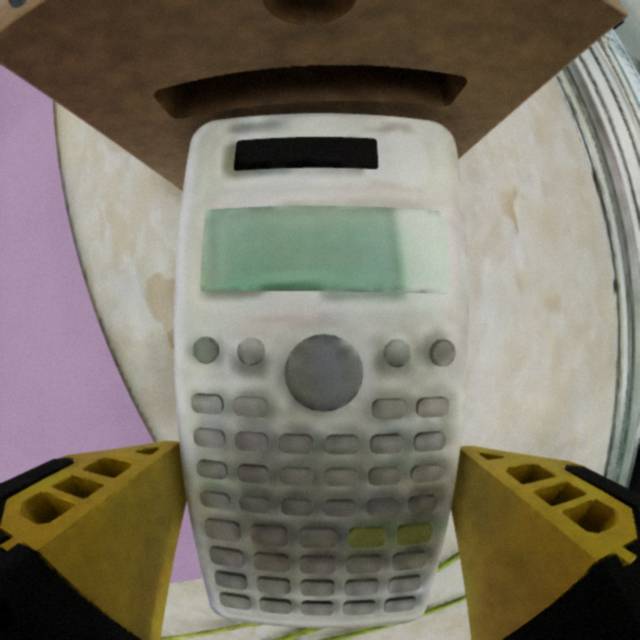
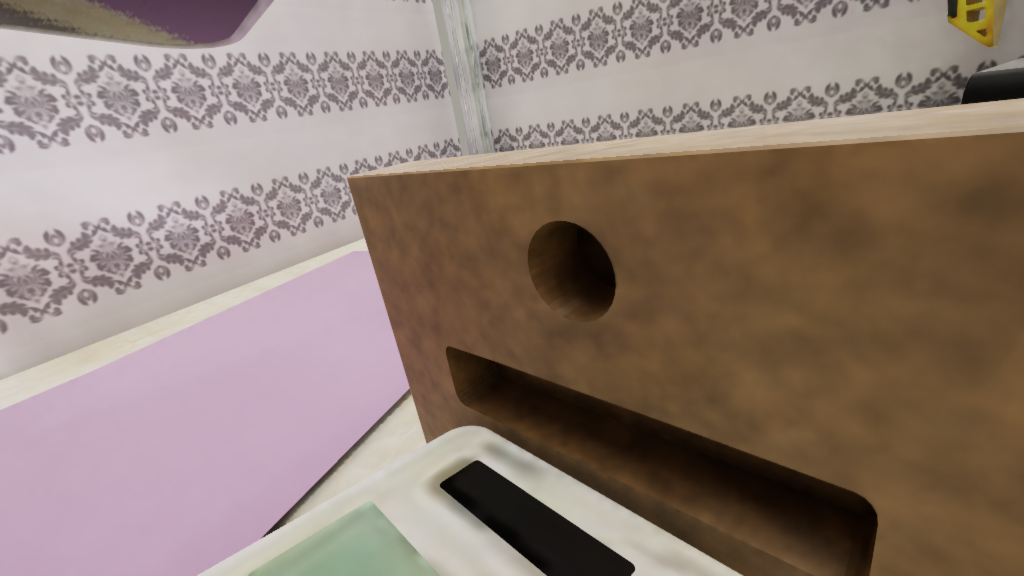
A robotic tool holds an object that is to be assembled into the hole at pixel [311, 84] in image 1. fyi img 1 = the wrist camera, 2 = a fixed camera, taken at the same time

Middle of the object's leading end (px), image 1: [322, 121]
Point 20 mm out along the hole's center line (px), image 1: [315, 147]
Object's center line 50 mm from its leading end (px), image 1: [321, 282]
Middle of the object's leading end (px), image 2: [599, 511]
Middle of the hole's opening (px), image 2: [590, 432]
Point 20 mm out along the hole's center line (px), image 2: [519, 504]
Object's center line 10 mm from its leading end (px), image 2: [564, 544]
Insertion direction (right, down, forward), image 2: [0.68, -0.37, 0.63]
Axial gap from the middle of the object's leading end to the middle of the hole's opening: 4 mm
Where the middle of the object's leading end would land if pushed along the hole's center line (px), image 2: [611, 497]
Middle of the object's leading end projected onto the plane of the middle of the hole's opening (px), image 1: [322, 110]

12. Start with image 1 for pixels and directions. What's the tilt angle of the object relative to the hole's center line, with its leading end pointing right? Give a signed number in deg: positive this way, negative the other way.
+4

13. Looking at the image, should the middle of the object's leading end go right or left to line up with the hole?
Left

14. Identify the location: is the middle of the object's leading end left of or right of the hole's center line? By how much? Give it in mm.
Right, 3 mm

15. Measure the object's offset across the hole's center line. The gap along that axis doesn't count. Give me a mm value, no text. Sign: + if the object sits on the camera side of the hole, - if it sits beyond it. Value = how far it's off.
-14

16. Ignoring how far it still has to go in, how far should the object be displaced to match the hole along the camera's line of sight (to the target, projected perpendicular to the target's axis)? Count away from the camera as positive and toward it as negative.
-14 mm

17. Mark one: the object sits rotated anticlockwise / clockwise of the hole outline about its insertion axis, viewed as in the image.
anticlockwise

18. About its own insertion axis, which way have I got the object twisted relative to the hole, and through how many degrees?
Counterclockwise, through 2 degrees.

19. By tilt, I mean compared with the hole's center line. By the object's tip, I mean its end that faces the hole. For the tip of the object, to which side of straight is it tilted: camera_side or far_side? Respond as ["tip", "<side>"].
["tip", "far_side"]

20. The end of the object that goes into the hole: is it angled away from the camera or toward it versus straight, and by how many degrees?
Away from the camera, 5°
